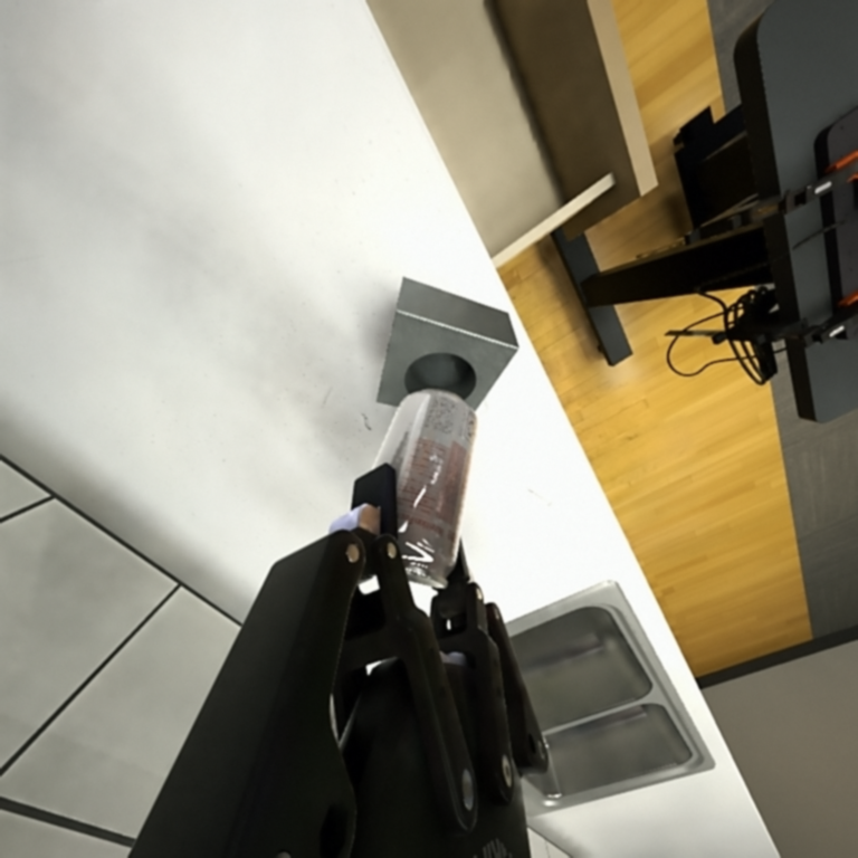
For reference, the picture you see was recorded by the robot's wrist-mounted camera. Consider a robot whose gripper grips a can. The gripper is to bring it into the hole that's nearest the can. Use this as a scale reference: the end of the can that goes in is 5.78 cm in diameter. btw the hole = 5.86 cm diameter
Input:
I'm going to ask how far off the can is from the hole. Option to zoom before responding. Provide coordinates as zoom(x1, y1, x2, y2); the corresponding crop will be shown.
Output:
zoom(270, 270, 640, 640)
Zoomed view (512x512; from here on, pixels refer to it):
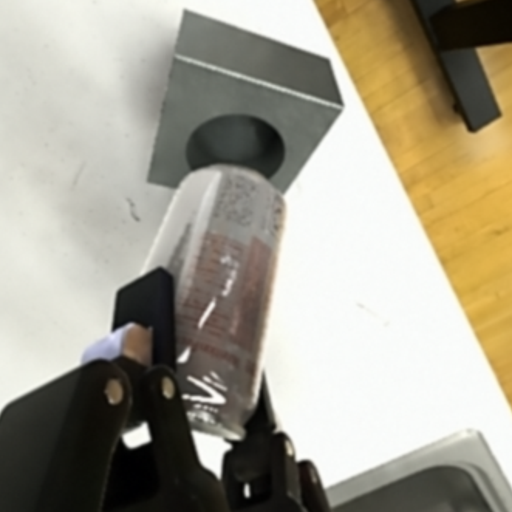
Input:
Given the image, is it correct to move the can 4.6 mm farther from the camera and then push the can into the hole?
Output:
Not yet. Swing the can's rear end 13 deg right, pivoting on its leading end. Then make that move, and slide it straight in.
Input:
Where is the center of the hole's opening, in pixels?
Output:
(235, 155)
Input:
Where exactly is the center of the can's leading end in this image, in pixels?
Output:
(235, 195)
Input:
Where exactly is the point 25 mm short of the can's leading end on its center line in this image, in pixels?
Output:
(223, 234)
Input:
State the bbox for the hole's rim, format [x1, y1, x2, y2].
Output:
[185, 113, 285, 189]
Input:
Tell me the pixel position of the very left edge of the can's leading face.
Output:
(192, 188)
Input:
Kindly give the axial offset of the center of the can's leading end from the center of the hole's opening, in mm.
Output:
35.7
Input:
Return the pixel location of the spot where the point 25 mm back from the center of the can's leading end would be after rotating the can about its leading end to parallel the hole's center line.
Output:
(235, 235)
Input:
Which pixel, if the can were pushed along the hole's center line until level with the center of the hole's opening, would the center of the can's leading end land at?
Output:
(235, 149)
